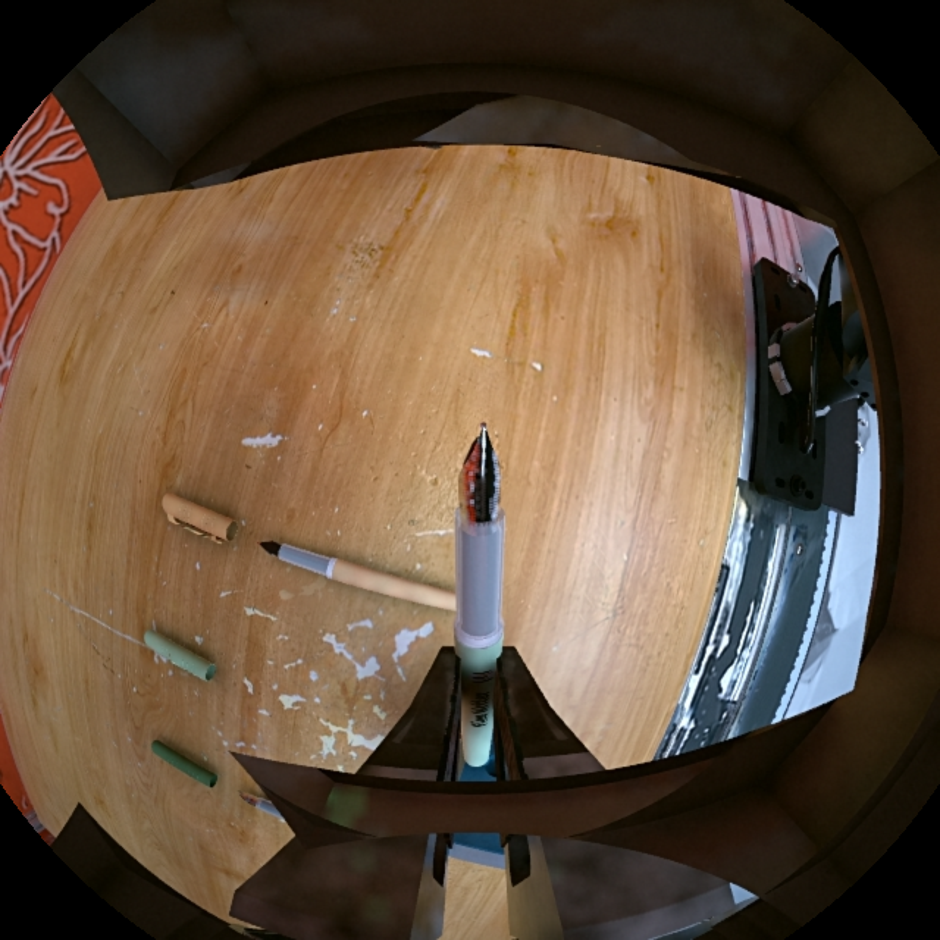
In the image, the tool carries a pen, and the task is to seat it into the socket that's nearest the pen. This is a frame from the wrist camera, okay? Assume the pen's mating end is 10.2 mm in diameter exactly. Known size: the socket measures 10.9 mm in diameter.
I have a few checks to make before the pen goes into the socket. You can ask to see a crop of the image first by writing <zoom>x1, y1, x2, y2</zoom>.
<zoom>410, 670, 560, 820</zoom>
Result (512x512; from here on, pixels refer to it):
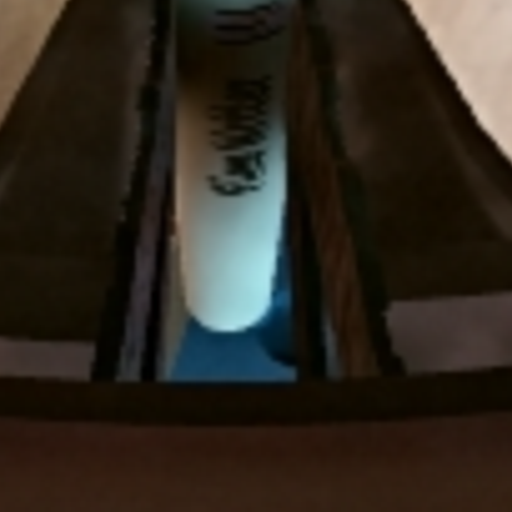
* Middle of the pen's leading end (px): (227,298)
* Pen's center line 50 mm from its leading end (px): (231,80)
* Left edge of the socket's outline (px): (256,318)
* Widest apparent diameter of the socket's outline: 96 px
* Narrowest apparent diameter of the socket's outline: 82 px
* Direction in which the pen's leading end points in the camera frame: [0.01, 0.90, 0.43]
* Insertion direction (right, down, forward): [-0.05, 0.89, 0.44]
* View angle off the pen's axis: 22 degrees
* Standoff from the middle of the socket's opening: 4.4 mm
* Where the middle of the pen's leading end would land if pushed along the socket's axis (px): (225,311)
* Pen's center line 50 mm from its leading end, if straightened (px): (266,88)
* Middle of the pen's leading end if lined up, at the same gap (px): (308,315)
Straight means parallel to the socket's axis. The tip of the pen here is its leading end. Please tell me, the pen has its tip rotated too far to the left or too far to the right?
Too far to the right.
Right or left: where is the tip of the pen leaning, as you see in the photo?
right
